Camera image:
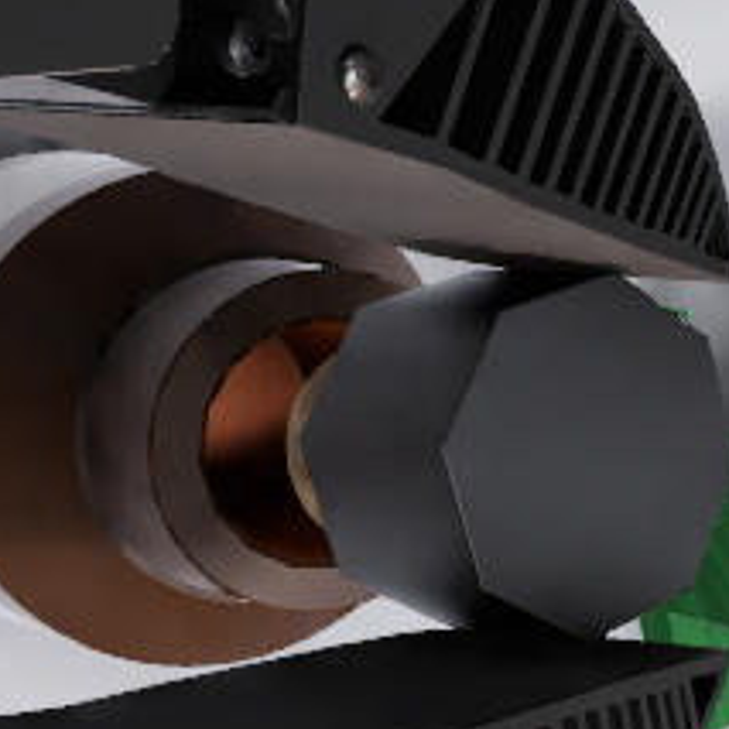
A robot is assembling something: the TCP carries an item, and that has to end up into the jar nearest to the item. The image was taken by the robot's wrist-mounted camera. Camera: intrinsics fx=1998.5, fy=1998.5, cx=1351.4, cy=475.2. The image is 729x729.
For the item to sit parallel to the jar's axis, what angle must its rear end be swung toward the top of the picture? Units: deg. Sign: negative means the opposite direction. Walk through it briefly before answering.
Leading end at [381, 444]
20 mm back along its center line: [530, 452]
If it were straight, that would be at [510, 472]
The difference has a component of 23.7 px toward the top of the picture
At about 11.43 px/mm, that's 23.7 / 11.43 = 2.1 mm
Its rear end leans asin(2.1 / 20) = 6° that way, so its leading end points toward the bottom of the picture
So: -6
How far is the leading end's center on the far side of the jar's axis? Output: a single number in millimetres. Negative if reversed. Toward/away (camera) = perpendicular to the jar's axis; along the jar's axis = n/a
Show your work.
Leading end at [381, 444], jar at [331, 442]
Gap along the axis ≈ 13.7 mm
Pushed straight in, it lands at [301, 427]
Its miss has a component of 33.1 px nearer to the camera
Scale that way ≈ 9.99 px/mm
Offset = 33.1 / 9.99 = 3.3 mm
So: -3.3
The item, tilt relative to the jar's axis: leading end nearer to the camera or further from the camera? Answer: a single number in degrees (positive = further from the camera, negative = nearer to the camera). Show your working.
Leading end at [381, 444]
20 mm back along its center line: [530, 452]
If it were straight, that would be at [510, 472]
The difference has a component of 15.6 px further from the camera
At about 10.08 px/mm, that's 15.6 / 10.08 = 1.5 mm
Its rear end leans asin(1.5 / 20) = 4° that way, so its leading end points nearer to the camera
So: -4
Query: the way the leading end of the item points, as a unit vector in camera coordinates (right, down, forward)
[-0.88, -0.04, 0.46]
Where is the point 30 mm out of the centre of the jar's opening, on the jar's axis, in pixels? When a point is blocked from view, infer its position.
[516, 482]
